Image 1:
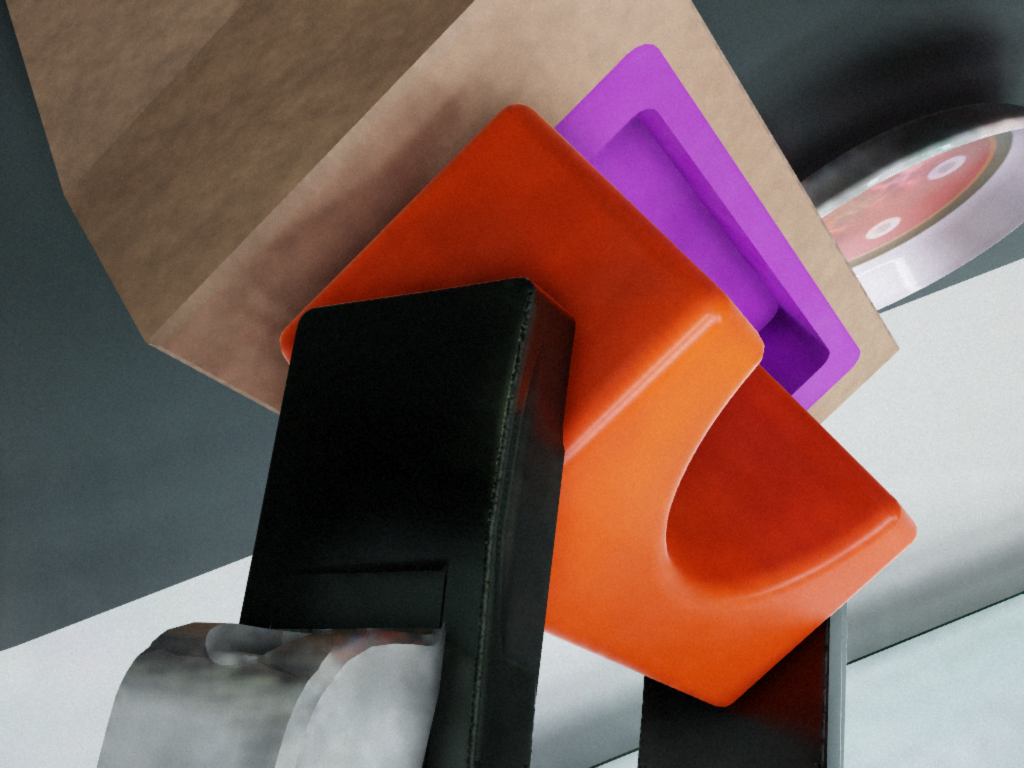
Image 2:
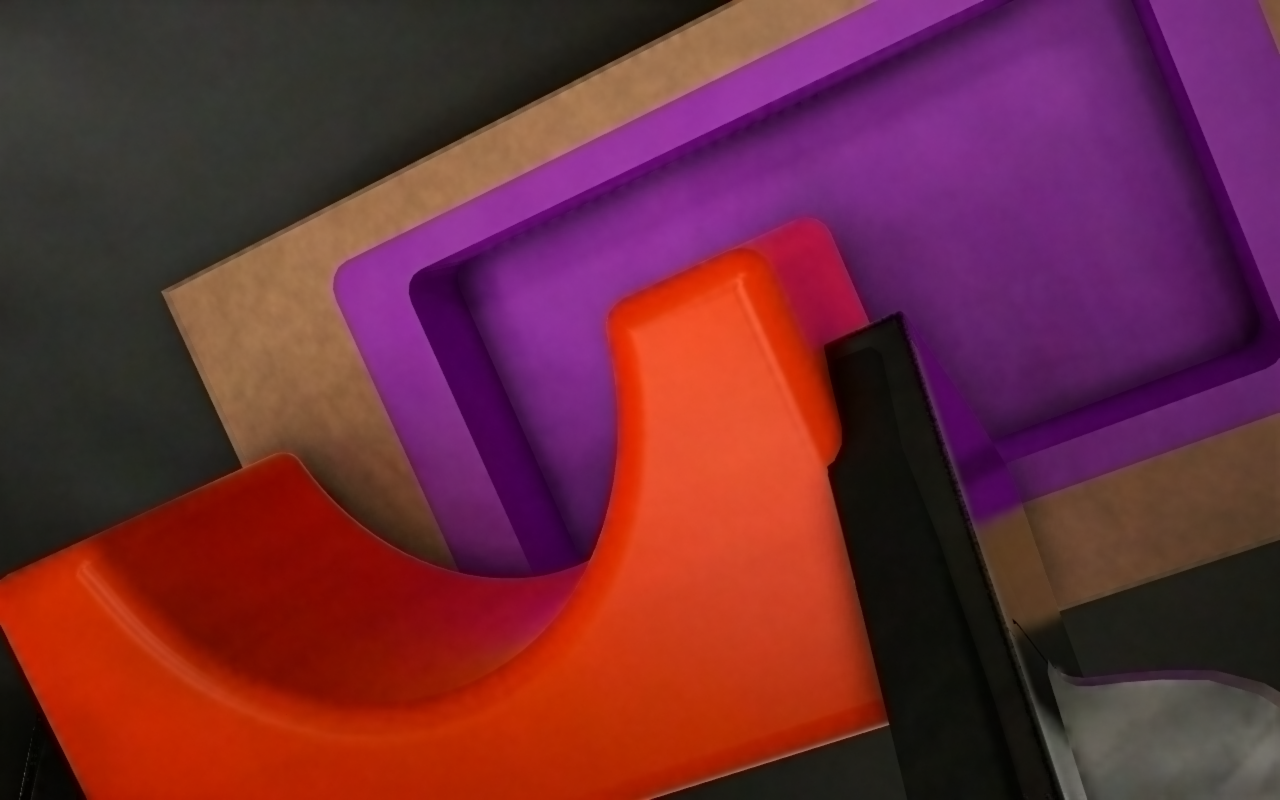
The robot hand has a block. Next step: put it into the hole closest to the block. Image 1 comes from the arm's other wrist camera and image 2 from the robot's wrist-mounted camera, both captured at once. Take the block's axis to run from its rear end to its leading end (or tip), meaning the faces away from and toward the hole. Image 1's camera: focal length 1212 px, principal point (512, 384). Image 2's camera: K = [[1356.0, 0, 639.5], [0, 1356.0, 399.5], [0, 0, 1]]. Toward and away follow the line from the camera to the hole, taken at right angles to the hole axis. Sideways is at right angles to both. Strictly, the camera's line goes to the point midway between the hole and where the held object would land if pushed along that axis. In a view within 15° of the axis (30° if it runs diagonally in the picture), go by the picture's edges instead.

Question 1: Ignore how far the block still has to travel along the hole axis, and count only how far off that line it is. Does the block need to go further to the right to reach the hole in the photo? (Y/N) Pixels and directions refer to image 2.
Y
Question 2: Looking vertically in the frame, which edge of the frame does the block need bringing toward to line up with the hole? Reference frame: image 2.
The top edge
